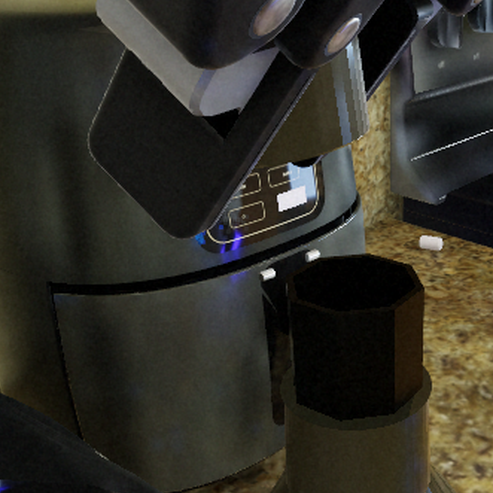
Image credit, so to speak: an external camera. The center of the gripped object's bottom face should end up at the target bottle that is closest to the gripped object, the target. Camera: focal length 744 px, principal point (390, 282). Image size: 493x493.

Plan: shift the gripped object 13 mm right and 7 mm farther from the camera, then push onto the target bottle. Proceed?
Not yet. Tilt the gripped object's rear end 7° right and 2° closer to the camera, pivoting on its lower end. Then make that move, and push it straight on.
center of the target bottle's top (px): (353, 282)
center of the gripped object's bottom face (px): (271, 141)
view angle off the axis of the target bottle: 64°
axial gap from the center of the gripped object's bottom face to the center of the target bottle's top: 29 mm
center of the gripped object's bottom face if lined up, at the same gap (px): (349, 128)
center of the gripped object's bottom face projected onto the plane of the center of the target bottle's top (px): (283, 302)
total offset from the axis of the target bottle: 15 mm
